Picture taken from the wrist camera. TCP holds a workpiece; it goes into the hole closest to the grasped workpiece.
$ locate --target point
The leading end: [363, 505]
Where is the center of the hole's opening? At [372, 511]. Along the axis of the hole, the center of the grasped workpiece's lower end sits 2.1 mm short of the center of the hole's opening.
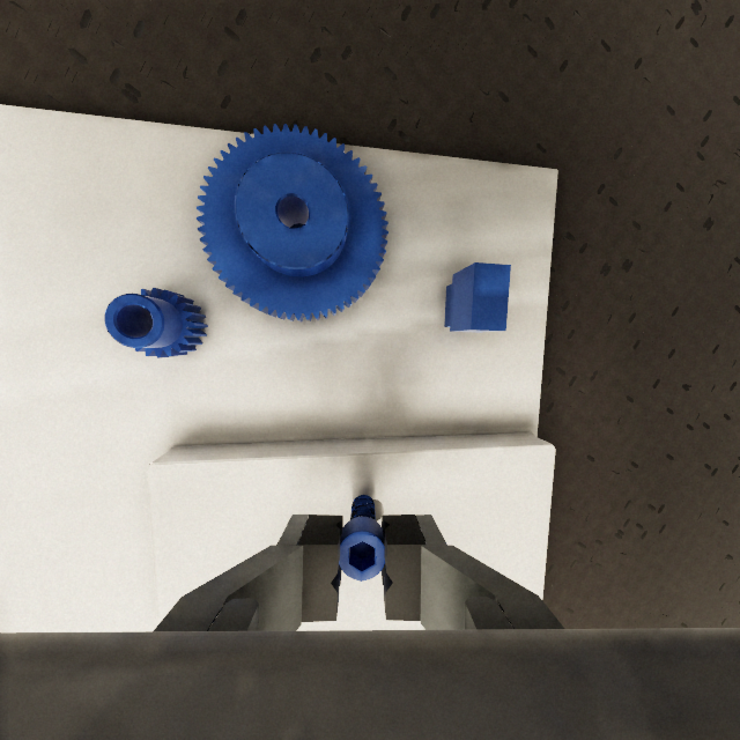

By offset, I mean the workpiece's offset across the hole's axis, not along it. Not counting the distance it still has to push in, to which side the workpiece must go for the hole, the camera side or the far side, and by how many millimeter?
To the far side, 4.5 mm.
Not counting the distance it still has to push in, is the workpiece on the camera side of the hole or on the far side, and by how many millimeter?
On the camera side, 4.5 mm.
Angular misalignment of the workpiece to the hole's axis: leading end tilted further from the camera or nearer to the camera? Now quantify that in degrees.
further, 9°
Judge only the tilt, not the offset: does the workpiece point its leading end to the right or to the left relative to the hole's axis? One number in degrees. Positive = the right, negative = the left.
+6
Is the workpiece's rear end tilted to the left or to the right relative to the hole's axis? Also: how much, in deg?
left, 6°
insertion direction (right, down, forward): [-0.14, -0.10, 0.98]
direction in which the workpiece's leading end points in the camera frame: [-0.01, 0.03, 1.00]
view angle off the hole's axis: 34°
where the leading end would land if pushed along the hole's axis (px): [362, 502]
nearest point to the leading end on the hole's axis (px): [372, 514]
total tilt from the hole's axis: 11°
